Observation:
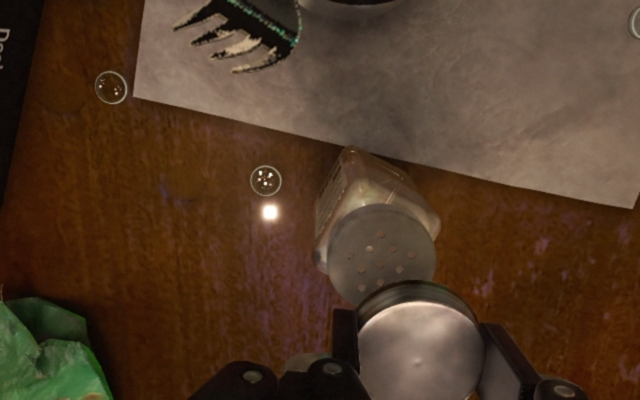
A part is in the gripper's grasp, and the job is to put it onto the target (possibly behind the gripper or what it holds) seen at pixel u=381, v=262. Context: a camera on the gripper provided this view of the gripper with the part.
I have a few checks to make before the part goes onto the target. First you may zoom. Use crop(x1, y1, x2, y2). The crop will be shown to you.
crop(250, 60, 590, 400)
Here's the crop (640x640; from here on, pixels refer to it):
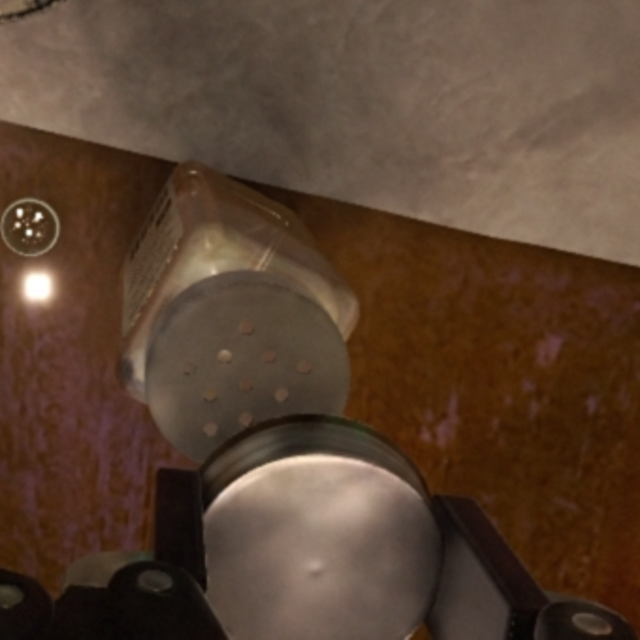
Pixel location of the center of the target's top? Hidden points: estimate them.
[248, 382]
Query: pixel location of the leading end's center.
[304, 525]
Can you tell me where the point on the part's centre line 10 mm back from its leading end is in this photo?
[313, 559]
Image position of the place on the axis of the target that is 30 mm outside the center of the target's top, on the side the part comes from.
[269, 453]
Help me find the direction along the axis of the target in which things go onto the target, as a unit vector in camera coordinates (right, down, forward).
[0.00, -0.27, 0.96]
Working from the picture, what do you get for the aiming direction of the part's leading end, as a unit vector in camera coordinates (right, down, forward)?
[0.03, -0.30, 0.95]
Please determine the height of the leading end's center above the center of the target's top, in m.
0.025 m
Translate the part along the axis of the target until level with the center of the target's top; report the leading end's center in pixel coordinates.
[283, 459]
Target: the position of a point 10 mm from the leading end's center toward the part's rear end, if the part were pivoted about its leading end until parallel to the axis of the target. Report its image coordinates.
[315, 557]
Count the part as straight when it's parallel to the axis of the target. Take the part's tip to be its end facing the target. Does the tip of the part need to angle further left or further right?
Further left
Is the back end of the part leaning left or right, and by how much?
Left, 2.3°
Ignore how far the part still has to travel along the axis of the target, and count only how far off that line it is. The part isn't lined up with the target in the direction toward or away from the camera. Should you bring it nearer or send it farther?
Nearer
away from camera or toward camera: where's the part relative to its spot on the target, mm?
away from camera, 18 mm
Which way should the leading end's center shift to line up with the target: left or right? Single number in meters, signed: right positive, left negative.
-0.002
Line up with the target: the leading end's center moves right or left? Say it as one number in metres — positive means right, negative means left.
-0.002
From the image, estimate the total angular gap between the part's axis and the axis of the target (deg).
2.5°
